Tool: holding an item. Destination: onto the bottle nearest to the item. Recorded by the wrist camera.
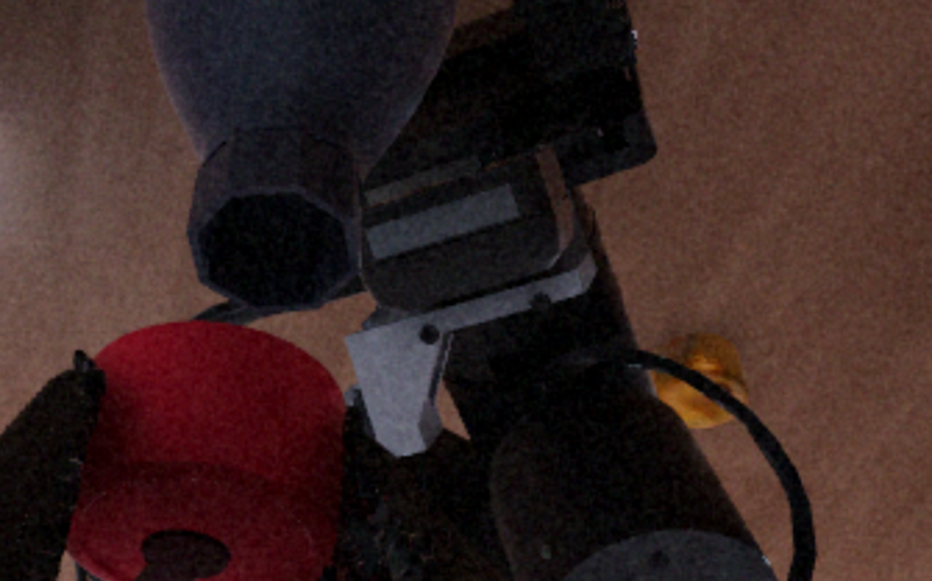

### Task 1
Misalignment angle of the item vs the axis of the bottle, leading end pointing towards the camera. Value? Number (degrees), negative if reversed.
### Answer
6
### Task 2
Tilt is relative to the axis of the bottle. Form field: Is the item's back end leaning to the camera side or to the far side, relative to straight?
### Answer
The back end leans 6° to the far side.
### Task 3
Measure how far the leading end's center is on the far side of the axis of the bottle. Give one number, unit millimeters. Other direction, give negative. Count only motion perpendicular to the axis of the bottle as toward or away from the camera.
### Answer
-10
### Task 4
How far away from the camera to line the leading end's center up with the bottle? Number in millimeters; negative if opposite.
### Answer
10
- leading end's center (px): (212, 404)
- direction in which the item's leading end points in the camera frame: [0.10, -0.74, 0.66]
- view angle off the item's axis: 54°
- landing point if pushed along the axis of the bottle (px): (240, 194)
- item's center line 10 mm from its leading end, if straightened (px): (204, 470)
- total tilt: 6°
